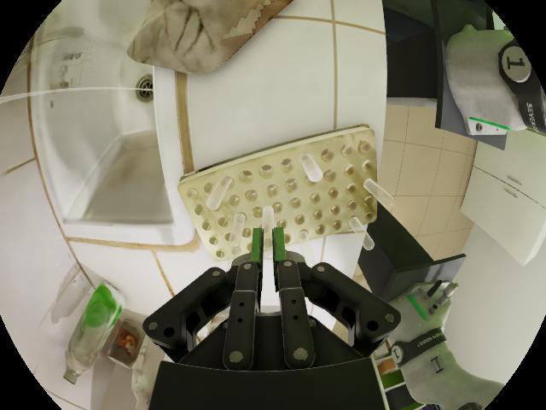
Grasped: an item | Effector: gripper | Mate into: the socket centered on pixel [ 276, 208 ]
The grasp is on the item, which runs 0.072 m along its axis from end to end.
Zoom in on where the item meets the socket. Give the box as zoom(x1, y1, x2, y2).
zoom(220, 150, 320, 250)
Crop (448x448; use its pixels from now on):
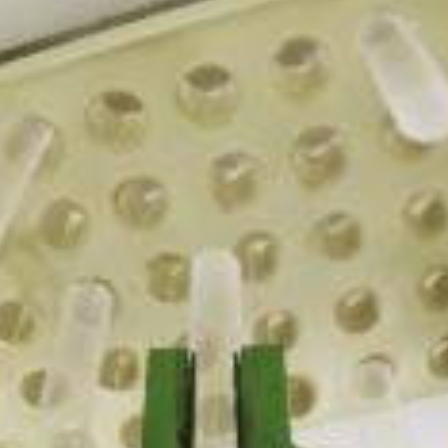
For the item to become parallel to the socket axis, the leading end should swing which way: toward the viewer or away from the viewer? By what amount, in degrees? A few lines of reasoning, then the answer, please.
Leading end at [215, 271]
50 mm back along its center line: [216, 400]
If it were straight, that would be at [217, 404]
The difference has a component of 4.2 px toward the viewer
At about 4.5 px/mm, that's 4.2 / 4.5 = 0.9 mm
Its rear end leans asin(0.9 / 50) = 1° that way, so its leading end points away from the viewer
Answer: 1 degree toward
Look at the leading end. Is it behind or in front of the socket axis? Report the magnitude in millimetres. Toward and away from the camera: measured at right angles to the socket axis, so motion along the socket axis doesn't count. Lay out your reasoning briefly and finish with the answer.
Leading end at [215, 271], socket at [254, 260]
Gap along the axis ≈ 11.4 mm
Pushed straight in, it lands at [215, 248]
Its miss has a component of 13.9 px toward the viewer
Scale that way ≈ 3.74 px/mm
Offset = 13.9 / 3.74 = 3.7 mm
Answer: 3.7 mm in front
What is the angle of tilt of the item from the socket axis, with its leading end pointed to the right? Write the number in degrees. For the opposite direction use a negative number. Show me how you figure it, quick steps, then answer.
Leading end at [215, 271]
50 mm back along its center line: [216, 400]
If it were straight, that would be at [217, 404]
The difference has a component of 0.8 px to the left
At about 5.62 px/mm, that's 0.8 / 5.62 = 0.1 mm
Its rear end leans asin(0.1 / 50) = 0° that way
Answer: 0
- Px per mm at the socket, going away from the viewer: 3.7
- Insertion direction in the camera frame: [-0.03, -0.45, 0.89]
